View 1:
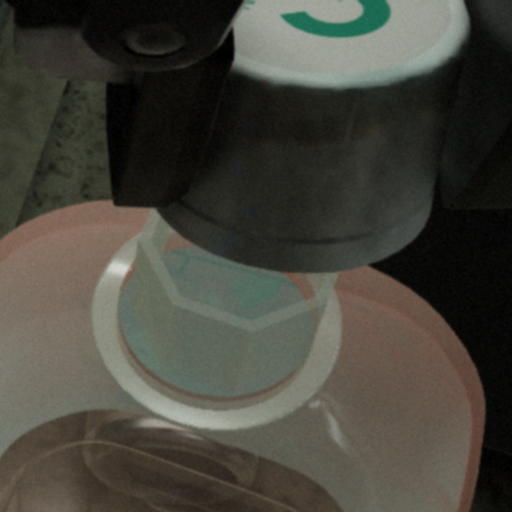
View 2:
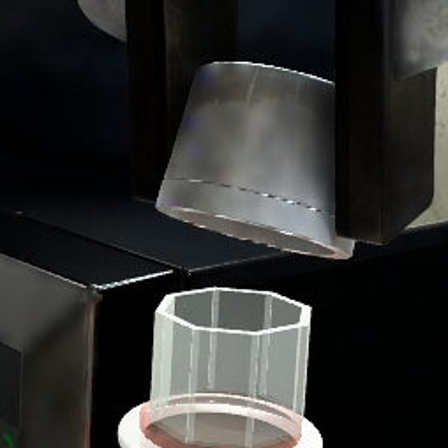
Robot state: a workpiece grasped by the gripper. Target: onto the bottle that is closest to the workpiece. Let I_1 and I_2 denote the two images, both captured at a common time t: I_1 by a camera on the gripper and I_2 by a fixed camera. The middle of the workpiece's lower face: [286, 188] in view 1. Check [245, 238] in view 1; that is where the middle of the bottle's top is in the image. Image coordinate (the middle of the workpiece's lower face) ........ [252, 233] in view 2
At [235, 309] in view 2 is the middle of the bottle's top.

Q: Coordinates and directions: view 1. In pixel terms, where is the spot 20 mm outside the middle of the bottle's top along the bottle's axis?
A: [269, 143]
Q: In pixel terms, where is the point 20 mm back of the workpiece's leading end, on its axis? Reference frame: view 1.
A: [313, 30]
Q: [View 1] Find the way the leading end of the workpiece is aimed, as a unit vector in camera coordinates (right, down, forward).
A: [0.03, 0.72, 0.70]
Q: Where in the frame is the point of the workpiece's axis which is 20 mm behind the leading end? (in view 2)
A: [284, 109]
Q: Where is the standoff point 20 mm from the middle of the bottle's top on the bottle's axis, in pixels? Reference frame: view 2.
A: [243, 183]
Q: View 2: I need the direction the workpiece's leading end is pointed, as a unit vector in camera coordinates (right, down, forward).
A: [-0.24, 0.95, -0.19]
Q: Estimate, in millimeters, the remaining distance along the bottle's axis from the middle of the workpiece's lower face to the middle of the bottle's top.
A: 12.7 mm
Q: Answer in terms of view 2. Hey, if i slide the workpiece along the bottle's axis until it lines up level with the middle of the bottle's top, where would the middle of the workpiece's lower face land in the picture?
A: [247, 314]
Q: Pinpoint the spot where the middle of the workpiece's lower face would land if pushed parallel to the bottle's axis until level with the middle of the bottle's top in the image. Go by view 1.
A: [270, 246]
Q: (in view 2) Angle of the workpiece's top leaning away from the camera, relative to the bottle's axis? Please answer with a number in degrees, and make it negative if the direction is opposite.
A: 18
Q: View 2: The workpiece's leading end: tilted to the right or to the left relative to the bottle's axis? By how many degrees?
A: Left, 11°
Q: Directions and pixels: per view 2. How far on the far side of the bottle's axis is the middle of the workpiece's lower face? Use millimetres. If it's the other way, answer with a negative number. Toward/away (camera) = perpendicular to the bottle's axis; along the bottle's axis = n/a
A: -2.3
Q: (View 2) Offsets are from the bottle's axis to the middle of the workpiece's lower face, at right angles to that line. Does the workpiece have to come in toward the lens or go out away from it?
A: out
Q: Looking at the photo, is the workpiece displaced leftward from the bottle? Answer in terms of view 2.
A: No
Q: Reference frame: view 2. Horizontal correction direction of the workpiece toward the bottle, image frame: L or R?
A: L
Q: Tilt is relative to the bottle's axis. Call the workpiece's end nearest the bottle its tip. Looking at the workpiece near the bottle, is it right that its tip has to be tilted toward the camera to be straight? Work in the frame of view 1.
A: No
